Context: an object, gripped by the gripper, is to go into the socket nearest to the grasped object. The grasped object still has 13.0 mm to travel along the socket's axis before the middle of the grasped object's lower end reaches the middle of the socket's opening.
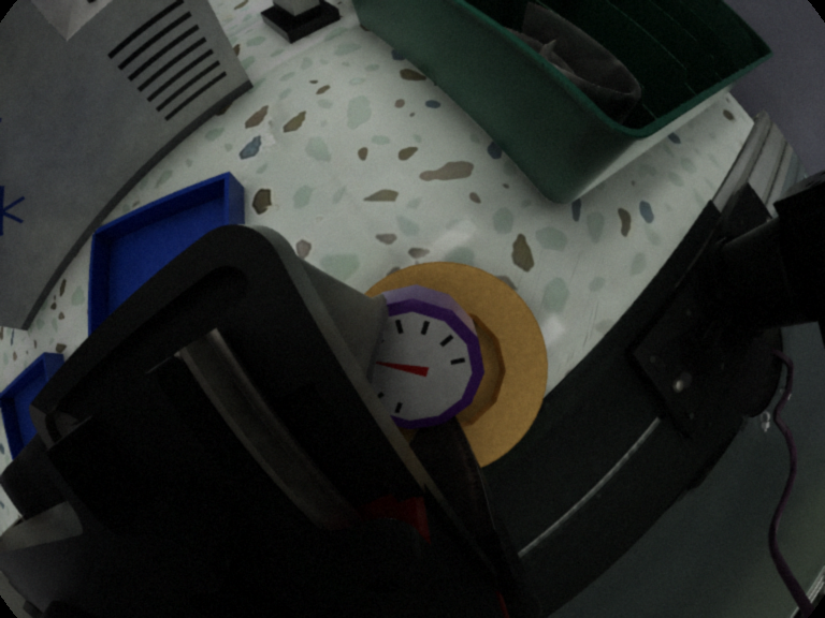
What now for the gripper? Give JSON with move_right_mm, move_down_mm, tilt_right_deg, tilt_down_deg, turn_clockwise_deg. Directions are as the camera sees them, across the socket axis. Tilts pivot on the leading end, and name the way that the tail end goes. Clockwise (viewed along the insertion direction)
{"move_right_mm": 11.8, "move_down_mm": 8.7, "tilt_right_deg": 3, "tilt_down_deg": -25, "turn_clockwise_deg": 0}

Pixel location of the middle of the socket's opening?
(443, 369)

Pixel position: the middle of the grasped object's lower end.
(414, 346)

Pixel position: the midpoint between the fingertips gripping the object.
(378, 376)

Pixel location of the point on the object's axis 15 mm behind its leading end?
(412, 363)

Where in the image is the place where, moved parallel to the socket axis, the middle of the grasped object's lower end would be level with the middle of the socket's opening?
(414, 348)

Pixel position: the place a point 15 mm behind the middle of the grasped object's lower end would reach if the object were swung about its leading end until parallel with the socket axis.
(414, 344)

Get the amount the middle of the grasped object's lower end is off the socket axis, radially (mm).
14.7
